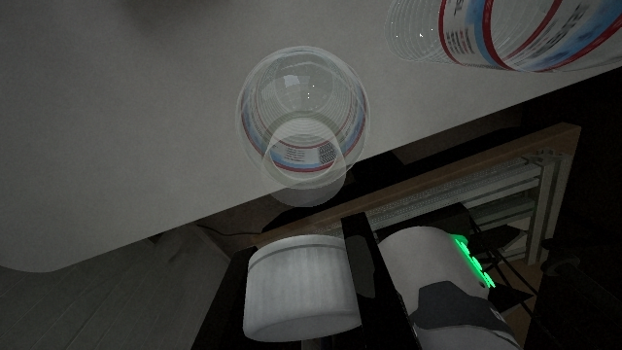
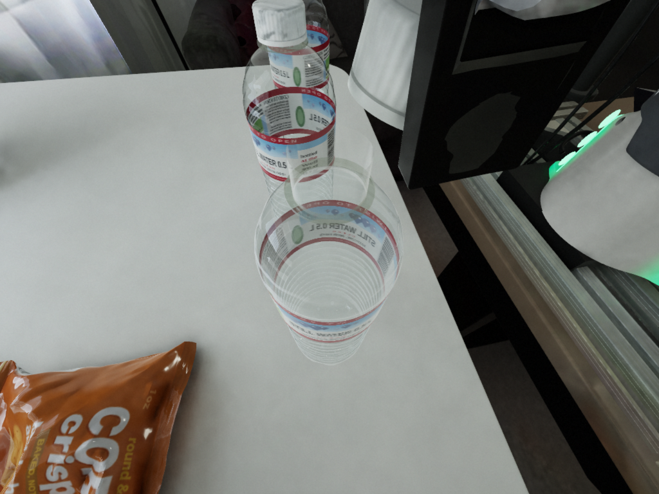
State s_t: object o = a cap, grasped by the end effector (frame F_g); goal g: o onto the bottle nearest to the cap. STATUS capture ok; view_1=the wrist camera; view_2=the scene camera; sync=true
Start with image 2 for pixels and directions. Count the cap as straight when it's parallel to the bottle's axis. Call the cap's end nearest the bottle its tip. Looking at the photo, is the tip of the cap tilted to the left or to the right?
To the left.

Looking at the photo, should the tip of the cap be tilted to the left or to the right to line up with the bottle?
To the right.

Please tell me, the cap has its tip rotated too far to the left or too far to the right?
Too far to the left.

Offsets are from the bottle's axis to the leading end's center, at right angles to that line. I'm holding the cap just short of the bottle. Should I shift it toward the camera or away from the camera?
I should shift it away from the camera.

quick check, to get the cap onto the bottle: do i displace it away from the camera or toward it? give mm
away from the camera, 1.8 mm

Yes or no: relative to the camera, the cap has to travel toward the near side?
No

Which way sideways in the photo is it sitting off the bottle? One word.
right

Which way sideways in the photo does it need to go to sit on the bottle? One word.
left

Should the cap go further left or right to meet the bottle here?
left

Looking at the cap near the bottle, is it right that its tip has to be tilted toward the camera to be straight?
No

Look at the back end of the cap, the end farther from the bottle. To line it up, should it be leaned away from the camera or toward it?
Toward it

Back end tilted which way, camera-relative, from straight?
Away from the camera.
